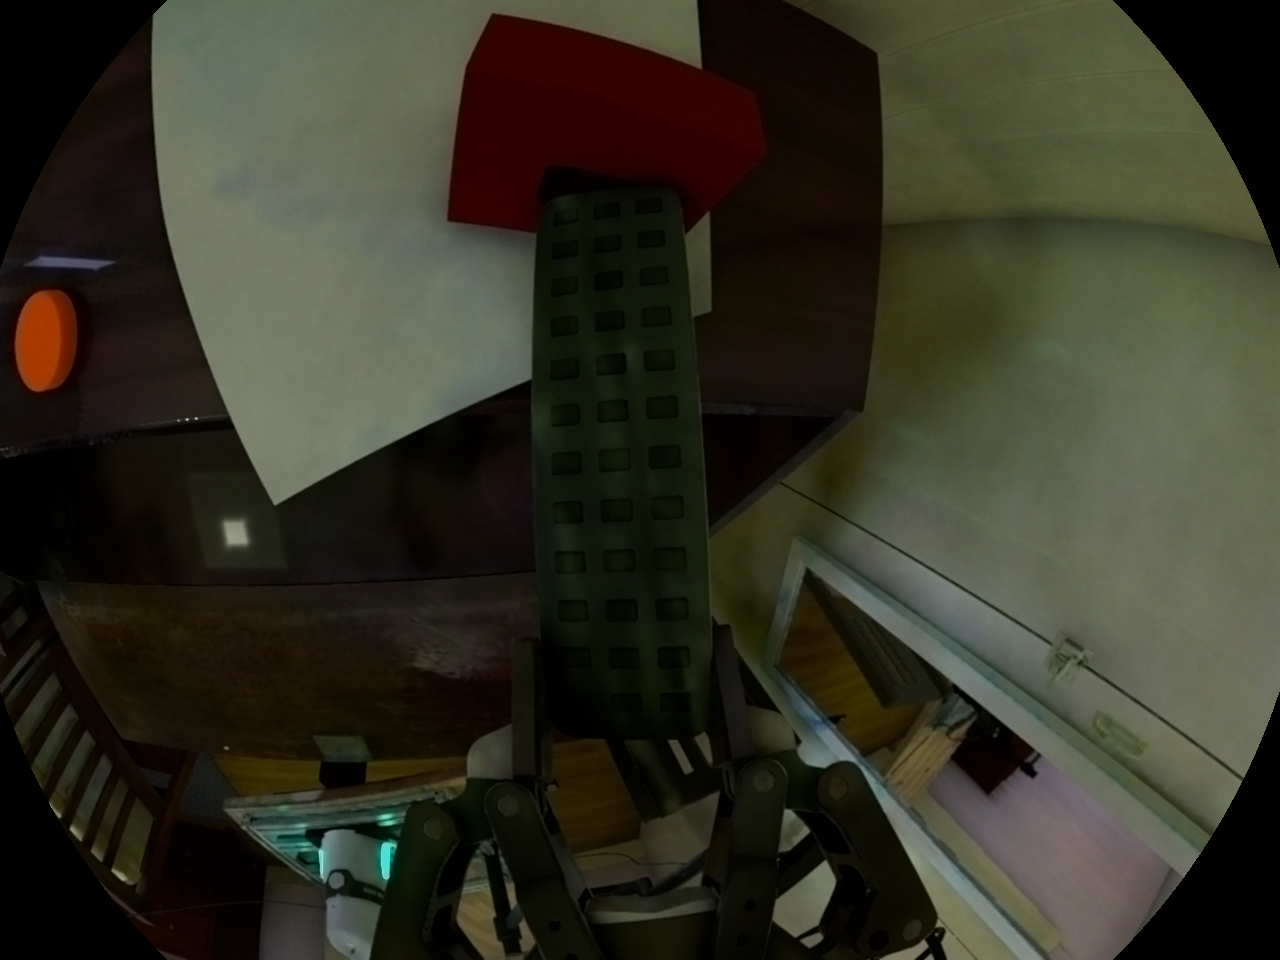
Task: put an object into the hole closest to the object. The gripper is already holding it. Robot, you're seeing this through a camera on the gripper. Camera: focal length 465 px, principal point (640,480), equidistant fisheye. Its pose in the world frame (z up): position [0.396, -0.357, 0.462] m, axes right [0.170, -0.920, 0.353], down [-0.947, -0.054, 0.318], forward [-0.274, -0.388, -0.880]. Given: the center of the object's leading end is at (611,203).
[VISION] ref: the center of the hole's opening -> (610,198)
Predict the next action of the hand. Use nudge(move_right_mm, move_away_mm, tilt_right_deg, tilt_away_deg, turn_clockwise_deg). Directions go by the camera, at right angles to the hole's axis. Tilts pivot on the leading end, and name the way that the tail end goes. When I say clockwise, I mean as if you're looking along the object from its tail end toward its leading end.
nudge(-0.4, 0.4, -4, 0, 30)
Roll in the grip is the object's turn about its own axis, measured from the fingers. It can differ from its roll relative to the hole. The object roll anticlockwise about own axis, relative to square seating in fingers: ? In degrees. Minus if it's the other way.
11
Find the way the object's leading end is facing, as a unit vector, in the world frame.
[0.91, 0.06, -0.41]
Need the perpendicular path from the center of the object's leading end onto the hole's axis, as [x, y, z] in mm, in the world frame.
[-0.2, 0.3, -0.4]
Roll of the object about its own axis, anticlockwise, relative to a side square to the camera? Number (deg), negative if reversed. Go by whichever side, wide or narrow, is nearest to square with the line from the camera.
9
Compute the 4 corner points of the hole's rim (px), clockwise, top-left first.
(548,162), (690,198), (661,232), (532,203)
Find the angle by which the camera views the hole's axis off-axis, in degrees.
50
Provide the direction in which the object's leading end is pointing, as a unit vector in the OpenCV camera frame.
[-0.04, -1.00, 0.08]
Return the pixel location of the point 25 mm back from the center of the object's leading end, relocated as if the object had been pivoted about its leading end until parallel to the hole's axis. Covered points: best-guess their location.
(607,263)
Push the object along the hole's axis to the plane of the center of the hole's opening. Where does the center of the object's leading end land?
(611,198)
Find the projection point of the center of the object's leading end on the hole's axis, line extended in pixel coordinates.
(609,204)
